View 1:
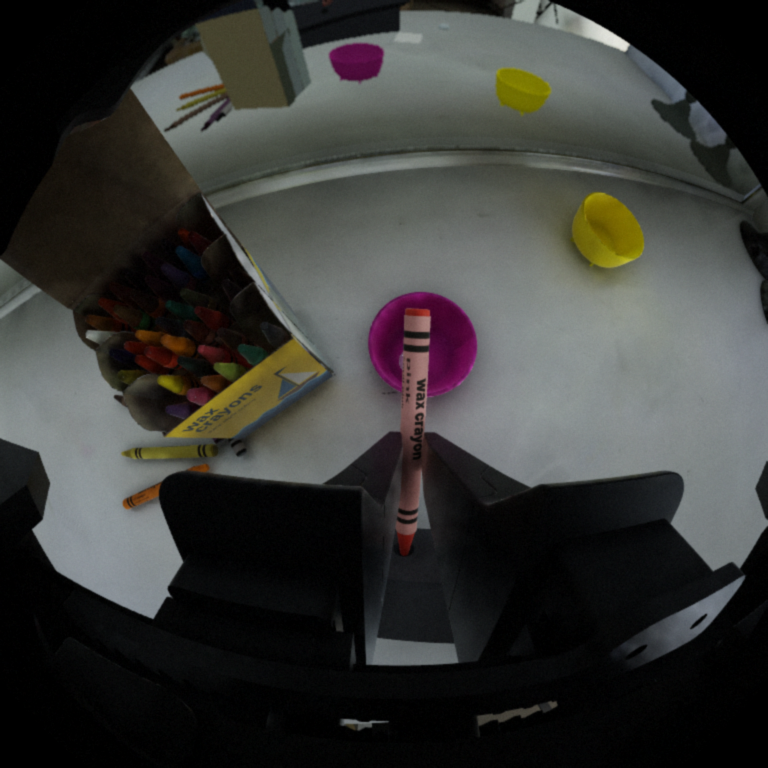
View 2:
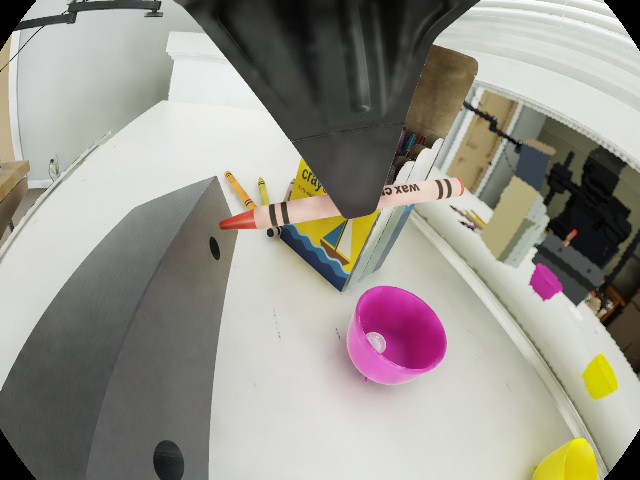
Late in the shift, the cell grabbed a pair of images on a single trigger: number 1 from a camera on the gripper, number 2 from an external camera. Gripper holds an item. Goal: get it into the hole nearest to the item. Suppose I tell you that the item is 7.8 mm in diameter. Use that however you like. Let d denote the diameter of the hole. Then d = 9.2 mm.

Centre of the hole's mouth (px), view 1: [403, 548]
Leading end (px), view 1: [404, 553]
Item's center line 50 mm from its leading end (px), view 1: [411, 440]
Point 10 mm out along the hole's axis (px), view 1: [404, 532]
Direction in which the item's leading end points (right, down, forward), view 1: [-0.02, 0.97, 0.24]
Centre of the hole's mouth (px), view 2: [214, 248]
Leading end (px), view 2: [220, 225]
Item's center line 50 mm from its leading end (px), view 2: [360, 200]
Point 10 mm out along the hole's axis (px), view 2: [239, 241]
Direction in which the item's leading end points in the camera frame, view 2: [-0.98, 0.18, -0.06]
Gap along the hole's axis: 6 mm
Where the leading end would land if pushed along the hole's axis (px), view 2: [205, 230]
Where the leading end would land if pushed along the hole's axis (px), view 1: [403, 563]
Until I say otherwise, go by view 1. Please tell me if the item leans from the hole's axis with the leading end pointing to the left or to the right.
Left
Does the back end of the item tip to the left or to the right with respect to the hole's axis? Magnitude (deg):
Right, 2°
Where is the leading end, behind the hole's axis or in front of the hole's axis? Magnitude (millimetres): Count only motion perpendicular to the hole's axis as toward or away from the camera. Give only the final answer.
In front, 8 mm
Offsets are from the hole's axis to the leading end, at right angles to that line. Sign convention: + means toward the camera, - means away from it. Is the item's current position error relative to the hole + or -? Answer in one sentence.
The error is +.
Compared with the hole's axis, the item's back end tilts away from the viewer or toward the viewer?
Away
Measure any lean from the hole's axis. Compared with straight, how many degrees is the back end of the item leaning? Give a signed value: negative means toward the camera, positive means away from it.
+5°
